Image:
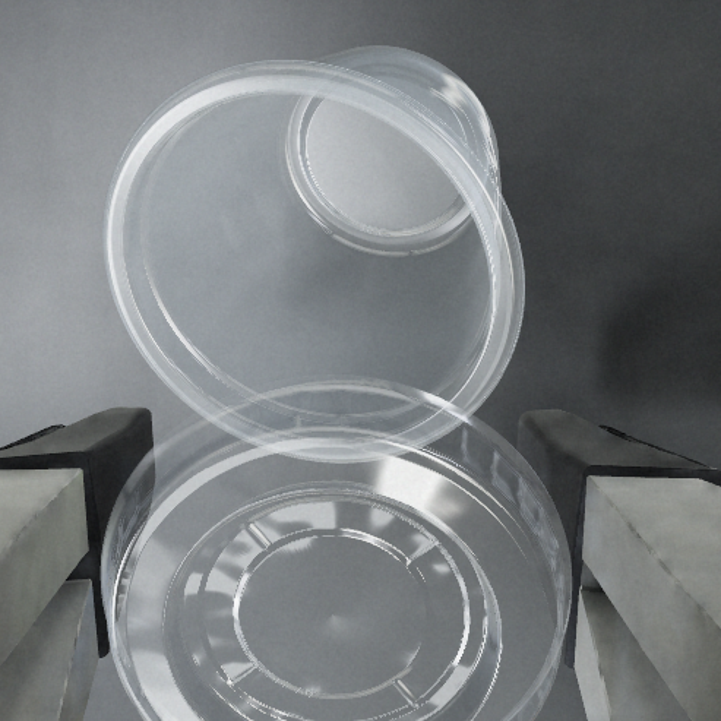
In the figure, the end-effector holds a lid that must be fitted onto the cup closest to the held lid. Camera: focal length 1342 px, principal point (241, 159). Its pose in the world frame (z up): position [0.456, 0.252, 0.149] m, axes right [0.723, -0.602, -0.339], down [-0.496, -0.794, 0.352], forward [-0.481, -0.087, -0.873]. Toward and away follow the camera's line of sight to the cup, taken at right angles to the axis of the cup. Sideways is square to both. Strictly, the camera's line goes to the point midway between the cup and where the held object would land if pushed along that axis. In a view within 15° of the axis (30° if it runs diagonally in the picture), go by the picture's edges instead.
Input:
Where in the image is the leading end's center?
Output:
(333, 587)

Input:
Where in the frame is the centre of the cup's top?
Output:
(299, 276)

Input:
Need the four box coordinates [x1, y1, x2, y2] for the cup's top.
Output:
[96, 65, 522, 467]

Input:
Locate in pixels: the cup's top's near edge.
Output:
(391, 90)

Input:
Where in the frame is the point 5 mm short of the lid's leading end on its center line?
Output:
(332, 618)

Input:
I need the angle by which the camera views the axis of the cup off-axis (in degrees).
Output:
32

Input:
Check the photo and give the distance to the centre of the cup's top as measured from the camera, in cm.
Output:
13.3 cm

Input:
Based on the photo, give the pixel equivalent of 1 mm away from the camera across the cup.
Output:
8.7

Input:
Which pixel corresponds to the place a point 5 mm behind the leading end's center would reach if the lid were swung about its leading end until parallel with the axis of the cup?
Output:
(318, 620)

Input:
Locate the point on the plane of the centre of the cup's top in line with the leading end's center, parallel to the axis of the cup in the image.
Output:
(354, 540)

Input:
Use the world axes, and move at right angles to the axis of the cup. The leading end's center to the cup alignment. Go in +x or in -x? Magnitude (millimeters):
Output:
14.1 mm +x

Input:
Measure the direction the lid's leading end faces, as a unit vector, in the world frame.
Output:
[-0.26, 0.11, -0.96]

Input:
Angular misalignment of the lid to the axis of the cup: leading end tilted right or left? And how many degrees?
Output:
12° left

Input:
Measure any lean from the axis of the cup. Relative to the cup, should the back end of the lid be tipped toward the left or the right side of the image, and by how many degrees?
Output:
Toward the left side, 12 degrees

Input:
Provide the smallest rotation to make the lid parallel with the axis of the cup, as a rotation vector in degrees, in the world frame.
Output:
[-6, -15, 0]

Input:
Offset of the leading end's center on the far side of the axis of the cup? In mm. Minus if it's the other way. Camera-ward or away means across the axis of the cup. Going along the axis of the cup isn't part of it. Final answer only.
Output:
25.1

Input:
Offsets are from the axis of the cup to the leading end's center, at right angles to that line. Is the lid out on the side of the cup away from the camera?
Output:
Yes

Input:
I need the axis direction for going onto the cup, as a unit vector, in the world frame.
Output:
[0.00, 0.00, -1.00]

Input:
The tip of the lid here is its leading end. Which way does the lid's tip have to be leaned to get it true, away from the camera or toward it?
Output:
Toward

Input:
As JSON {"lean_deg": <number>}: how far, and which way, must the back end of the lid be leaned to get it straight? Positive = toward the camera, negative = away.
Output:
{"lean_deg": -10}
